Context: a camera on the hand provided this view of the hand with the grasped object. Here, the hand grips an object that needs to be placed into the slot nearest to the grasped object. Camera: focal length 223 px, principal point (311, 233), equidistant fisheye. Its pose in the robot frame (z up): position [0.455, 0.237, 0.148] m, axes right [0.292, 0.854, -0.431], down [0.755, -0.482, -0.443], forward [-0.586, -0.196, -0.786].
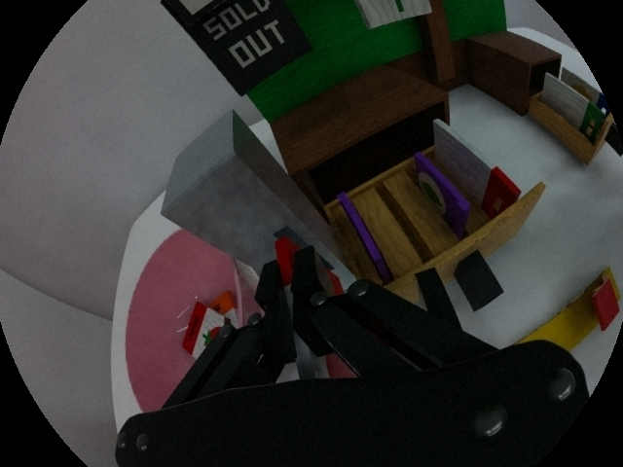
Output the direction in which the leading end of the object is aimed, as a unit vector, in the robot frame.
[-1.00, 0.06, -0.06]

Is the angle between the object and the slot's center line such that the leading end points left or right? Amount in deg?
Right, 4°

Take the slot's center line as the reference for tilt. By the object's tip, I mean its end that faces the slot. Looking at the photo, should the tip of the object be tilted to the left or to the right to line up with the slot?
To the left.

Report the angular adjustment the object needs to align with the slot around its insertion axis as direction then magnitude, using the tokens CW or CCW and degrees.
CW 3

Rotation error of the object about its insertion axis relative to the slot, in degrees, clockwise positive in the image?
-3

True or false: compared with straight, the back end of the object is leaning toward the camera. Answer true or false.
true

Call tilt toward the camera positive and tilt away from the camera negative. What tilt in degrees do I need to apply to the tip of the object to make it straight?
+2°

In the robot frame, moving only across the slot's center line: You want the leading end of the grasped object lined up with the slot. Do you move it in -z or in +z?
-z

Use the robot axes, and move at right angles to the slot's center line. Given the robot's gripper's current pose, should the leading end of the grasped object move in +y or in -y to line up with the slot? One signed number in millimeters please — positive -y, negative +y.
0.4

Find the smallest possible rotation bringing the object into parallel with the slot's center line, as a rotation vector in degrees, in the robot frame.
[0, 4, 3]

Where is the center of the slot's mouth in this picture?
(309, 254)

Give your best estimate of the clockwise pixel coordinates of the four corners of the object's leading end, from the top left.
(273, 241), (285, 235), (339, 277), (330, 281)

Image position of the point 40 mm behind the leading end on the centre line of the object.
(336, 353)

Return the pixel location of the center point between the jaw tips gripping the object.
(298, 269)

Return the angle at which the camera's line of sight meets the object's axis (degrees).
59°

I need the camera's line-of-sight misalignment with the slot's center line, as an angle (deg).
59°

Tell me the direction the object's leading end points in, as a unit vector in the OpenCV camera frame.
[-0.22, -0.75, 0.62]

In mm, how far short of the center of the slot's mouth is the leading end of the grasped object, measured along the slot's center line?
5.4 mm

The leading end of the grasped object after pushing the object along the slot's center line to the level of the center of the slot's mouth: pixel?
(308, 253)

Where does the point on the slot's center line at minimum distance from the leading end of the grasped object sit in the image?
(313, 264)
